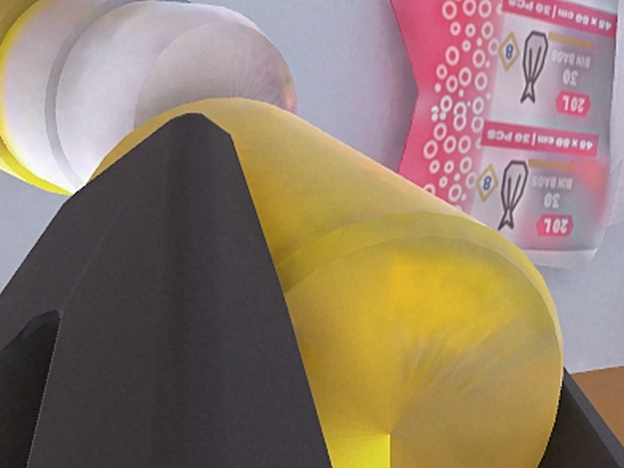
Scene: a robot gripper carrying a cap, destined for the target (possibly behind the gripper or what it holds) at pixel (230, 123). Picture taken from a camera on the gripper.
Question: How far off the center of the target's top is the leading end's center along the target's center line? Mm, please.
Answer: 3.8 mm

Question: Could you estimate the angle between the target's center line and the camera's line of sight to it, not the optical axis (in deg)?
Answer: 36°

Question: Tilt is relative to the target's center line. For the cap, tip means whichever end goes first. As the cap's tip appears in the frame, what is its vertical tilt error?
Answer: Tip tilted up

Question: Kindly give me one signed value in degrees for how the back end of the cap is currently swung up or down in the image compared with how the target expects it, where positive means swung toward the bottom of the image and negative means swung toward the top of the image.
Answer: +10°

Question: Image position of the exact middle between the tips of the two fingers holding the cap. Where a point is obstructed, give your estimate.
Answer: (301, 256)

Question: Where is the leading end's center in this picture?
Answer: (217, 245)

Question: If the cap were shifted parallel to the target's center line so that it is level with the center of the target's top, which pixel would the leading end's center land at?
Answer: (193, 235)

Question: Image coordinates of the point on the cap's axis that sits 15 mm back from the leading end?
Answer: (289, 324)

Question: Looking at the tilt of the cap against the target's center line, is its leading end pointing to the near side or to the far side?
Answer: Far side

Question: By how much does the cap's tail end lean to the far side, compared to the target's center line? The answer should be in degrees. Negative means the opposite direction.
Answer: -11
